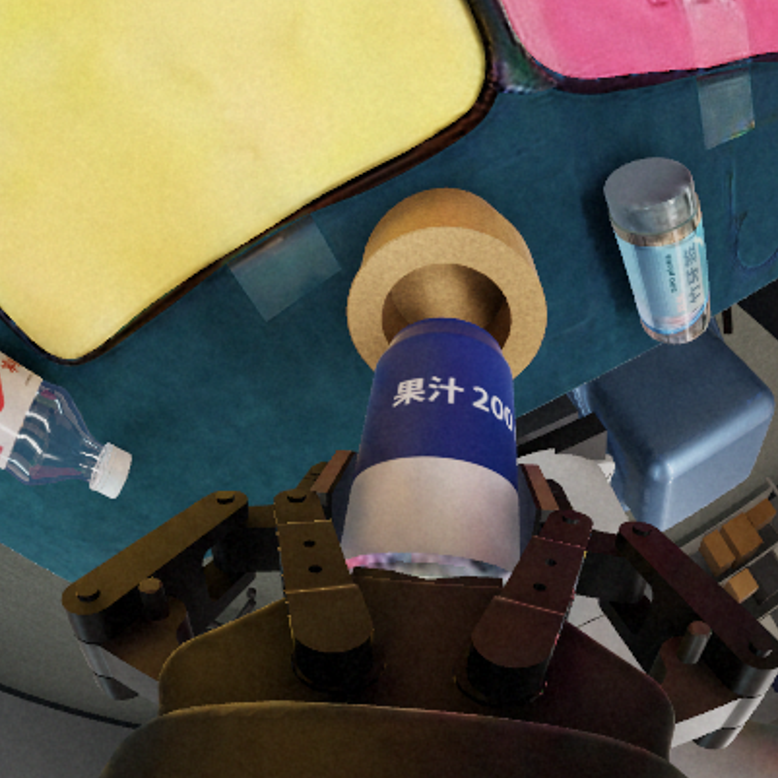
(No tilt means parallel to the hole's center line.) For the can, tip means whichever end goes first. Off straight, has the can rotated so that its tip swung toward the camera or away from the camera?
Toward the camera
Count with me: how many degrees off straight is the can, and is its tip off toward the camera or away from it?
9 degrees, toward the camera.
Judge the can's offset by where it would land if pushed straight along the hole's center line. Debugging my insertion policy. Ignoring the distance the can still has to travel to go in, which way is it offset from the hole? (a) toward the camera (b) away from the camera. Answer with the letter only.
b
